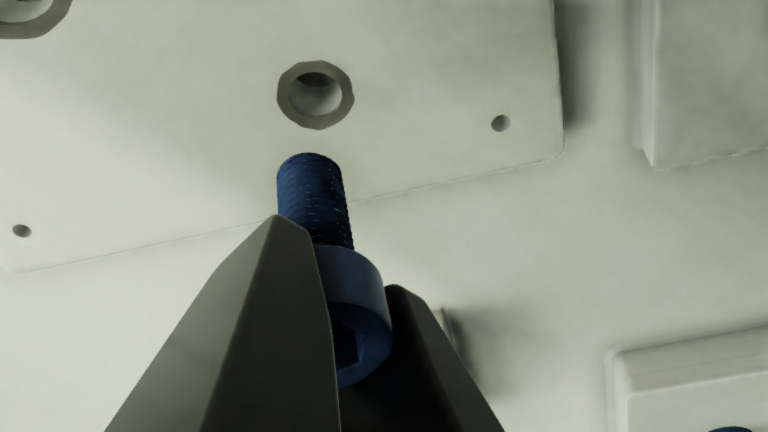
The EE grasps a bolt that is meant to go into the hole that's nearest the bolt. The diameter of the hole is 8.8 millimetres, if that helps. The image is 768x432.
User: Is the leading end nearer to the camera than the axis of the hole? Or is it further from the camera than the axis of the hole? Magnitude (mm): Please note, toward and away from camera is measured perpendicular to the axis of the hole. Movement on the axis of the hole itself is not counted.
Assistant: nearer, 6.7 mm

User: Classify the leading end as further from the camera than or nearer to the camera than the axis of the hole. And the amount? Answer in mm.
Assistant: nearer, 6.7 mm

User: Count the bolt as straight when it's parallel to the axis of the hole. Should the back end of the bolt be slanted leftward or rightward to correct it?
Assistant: It should be slanted leftward.

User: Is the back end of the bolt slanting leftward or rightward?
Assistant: It slants rightward.
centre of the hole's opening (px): [315, 95]
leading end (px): [309, 177]
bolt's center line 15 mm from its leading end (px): [317, 256]
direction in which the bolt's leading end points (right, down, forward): [-0.14, -0.62, 0.77]
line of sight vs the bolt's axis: 35.3 degrees
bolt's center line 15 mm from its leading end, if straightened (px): [304, 262]
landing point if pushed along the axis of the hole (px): [315, 59]
